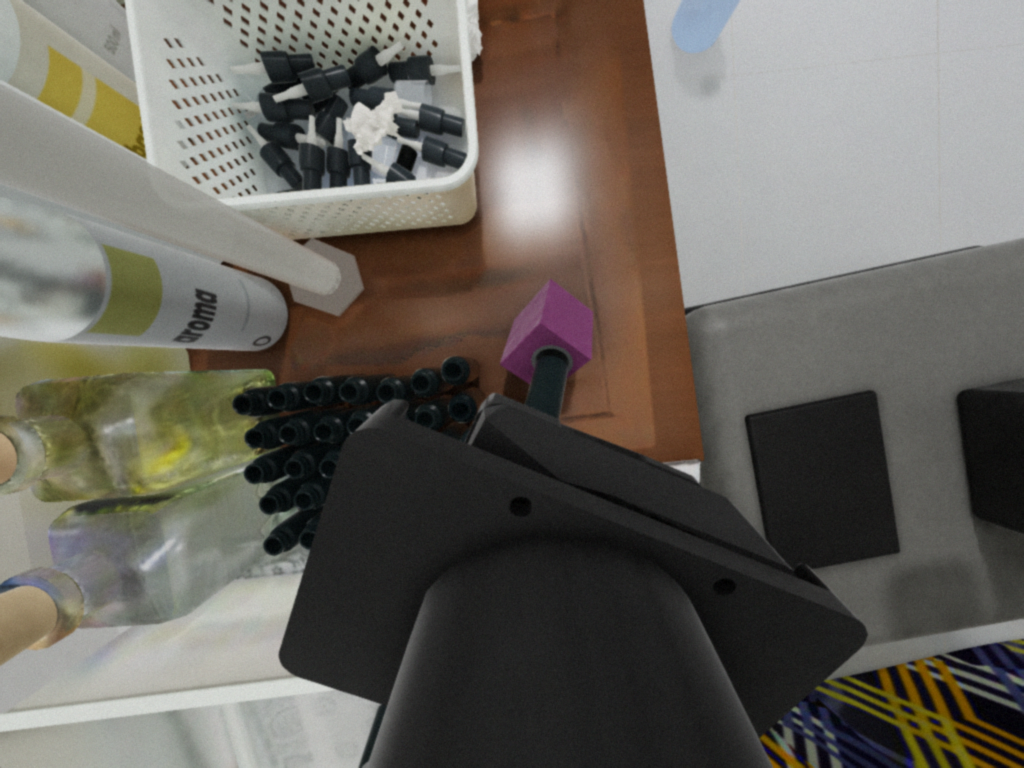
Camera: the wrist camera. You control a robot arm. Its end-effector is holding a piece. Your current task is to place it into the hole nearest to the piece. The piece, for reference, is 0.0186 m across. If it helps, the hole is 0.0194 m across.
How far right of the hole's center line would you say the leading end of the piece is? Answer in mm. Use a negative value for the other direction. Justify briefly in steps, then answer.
Leading end at [551, 367], hole at [551, 362]
Gap along the axis ≈ 5.1 mm
Pushed straight in, it lands at [552, 361]
Its miss has a component of 0.7 px right
Scale that way ≈ 1.74 px/mm
Offset = 0.7 / 1.74 = 0.4 mm
=> 0.4

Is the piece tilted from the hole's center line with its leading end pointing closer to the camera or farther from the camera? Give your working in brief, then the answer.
Leading end at [551, 367]
30 mm back along its center line: [542, 407]
If it were straight, that would be at [545, 405]
The difference has a component of 2.7 px farther from the camera
At about 1.34 px/mm, that's 2.7 / 1.34 = 2.0 mm
Its tail end leans asin(2.0 / 30) = 4° that way, so its leading end points closer to the camera
=> Closer
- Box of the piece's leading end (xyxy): [535, 354, 568, 378]
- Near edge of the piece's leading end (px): [553, 354]
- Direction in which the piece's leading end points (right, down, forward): [0.23, -0.72, 0.66]
